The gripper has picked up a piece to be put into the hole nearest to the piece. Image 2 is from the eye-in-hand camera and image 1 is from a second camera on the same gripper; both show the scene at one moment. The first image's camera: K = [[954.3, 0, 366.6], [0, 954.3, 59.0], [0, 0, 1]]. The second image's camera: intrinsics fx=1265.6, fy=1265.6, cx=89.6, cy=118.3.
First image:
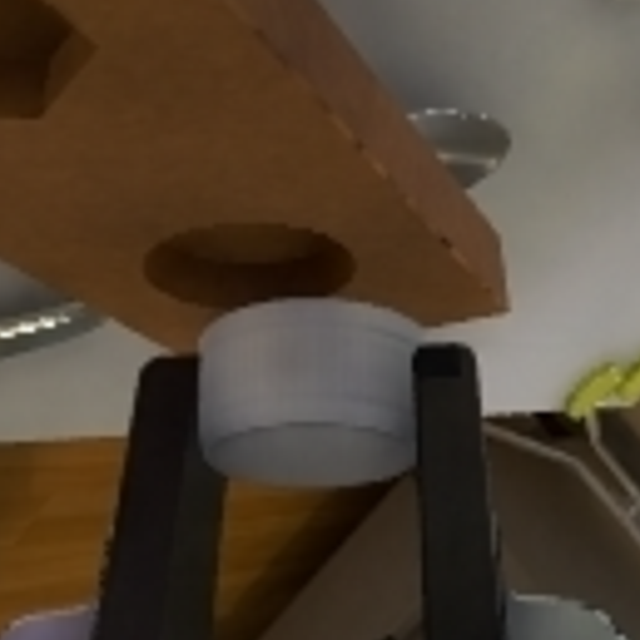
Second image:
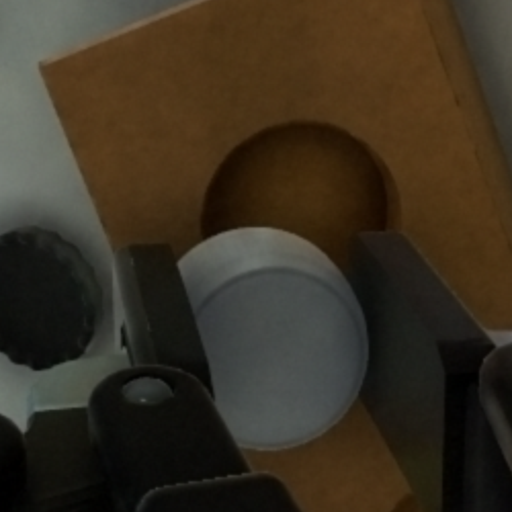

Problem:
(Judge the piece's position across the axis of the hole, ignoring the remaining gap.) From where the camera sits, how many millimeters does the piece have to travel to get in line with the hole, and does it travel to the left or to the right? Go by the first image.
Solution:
8.6 mm, to the left
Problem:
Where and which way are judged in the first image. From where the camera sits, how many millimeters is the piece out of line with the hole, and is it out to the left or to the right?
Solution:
8.6 mm, to the right
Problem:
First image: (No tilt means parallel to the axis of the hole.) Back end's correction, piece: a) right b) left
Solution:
a
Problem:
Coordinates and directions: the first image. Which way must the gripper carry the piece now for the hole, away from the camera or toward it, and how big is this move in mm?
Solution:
Away from the camera, 12.6 mm.
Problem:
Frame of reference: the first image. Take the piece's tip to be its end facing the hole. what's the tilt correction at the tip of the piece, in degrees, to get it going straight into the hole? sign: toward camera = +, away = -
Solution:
+3°
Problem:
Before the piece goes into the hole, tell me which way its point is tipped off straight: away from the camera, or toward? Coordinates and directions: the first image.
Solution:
Away
